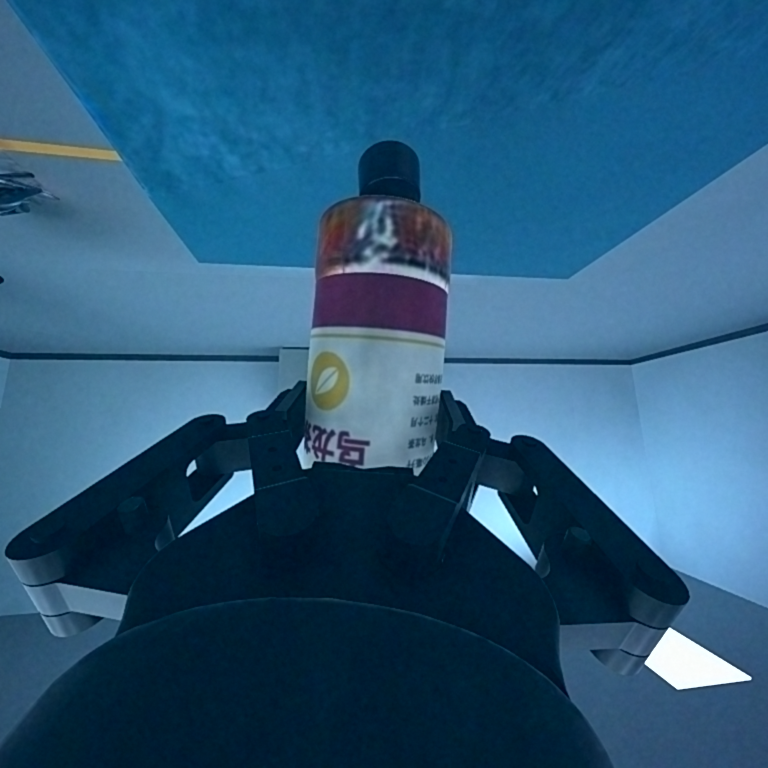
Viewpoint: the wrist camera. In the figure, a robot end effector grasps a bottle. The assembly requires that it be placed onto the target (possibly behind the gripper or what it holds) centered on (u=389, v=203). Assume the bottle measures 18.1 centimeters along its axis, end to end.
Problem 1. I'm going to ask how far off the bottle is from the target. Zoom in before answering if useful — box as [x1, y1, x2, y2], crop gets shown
[210, 90, 630, 510]
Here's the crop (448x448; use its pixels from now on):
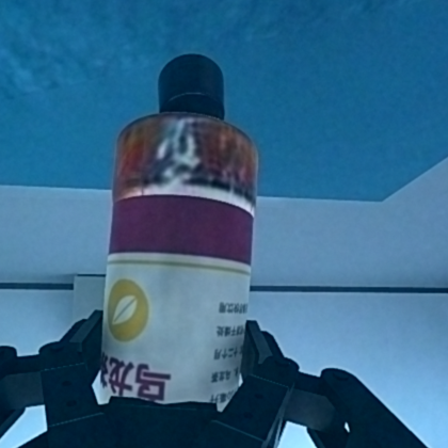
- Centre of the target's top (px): [191, 120]
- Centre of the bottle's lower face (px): [187, 147]
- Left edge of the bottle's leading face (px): [122, 142]
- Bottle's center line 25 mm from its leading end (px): [183, 203]
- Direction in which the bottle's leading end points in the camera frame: [0.08, -0.99, -0.06]
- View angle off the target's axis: 49°
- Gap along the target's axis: 14 mm
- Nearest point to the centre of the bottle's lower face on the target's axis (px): [192, 147]
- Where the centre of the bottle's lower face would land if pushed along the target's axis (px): [186, 119]
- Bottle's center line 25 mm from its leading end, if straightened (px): [188, 198]

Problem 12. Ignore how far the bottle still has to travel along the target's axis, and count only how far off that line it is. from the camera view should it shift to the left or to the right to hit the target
to the right

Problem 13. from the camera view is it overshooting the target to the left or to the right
to the left

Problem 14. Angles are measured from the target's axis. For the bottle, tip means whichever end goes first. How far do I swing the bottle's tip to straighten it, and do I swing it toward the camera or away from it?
13°, away from the camera

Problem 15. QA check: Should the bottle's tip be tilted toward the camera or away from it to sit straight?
The tip should be tilted 13° away from the camera.
